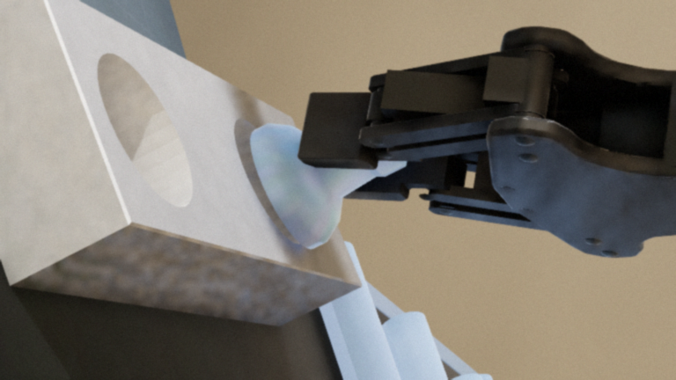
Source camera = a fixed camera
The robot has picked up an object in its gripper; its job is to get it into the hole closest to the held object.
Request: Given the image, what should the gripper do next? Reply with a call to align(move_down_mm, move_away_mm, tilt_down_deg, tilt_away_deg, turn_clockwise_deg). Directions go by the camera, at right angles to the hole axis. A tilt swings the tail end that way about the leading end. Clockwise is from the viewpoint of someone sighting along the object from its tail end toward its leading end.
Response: align(-3.6, 1.1, 0, 0, 0)
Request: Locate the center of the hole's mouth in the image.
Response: [270, 180]
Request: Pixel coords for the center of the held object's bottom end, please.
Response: [284, 189]
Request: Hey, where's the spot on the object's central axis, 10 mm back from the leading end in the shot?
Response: [317, 172]
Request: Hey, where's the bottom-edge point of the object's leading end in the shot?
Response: [314, 248]
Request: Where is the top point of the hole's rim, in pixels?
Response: [238, 118]
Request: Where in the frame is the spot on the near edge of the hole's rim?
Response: [253, 189]
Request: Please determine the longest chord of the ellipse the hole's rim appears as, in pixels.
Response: 139 px
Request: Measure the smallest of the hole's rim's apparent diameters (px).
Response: 37 px
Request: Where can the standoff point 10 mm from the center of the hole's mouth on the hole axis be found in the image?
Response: [303, 164]
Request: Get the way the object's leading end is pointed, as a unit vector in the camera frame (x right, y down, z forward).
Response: [-0.87, 0.43, 0.23]
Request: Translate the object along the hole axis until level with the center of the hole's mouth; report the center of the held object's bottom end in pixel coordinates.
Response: [275, 193]
